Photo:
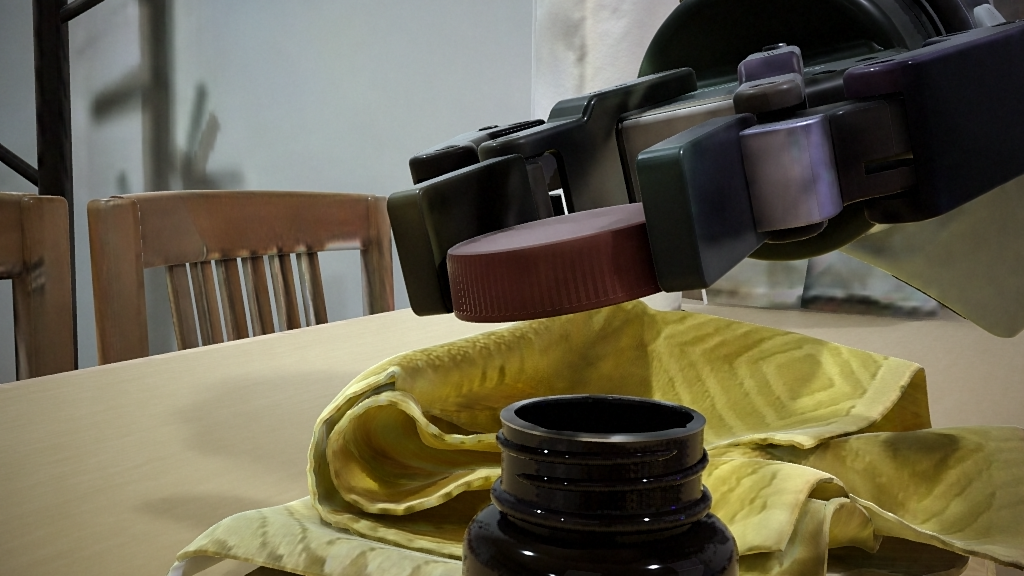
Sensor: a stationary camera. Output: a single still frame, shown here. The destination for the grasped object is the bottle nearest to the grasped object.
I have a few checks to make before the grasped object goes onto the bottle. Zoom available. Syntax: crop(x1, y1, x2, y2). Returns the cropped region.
crop(310, 116, 770, 576)
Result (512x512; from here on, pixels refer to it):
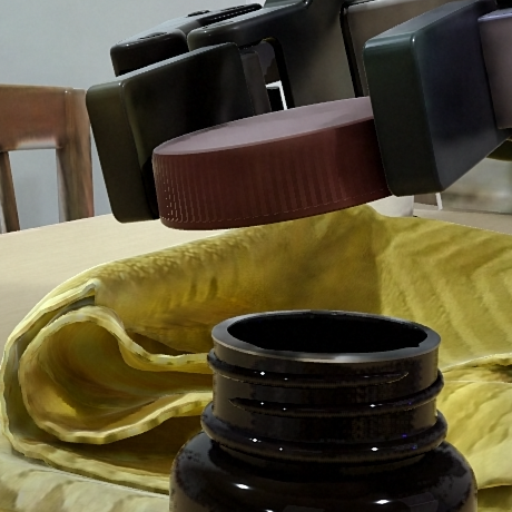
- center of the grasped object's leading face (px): (299, 193)
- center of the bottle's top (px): (325, 331)
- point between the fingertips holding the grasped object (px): (247, 140)
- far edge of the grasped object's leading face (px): (299, 173)
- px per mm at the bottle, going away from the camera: 1.4
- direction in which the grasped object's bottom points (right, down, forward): [0.20, 0.97, 0.15]
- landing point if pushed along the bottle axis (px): (296, 337)

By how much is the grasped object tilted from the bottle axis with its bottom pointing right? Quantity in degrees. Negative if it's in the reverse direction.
+12

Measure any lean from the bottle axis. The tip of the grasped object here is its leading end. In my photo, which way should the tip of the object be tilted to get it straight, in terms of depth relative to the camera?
Toward the camera

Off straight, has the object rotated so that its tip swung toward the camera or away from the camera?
Away from the camera

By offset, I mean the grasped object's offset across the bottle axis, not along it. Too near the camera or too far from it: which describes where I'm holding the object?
Too near the camera.

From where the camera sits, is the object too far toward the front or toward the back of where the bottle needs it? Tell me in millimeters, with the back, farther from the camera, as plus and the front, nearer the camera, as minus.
-4.7 mm
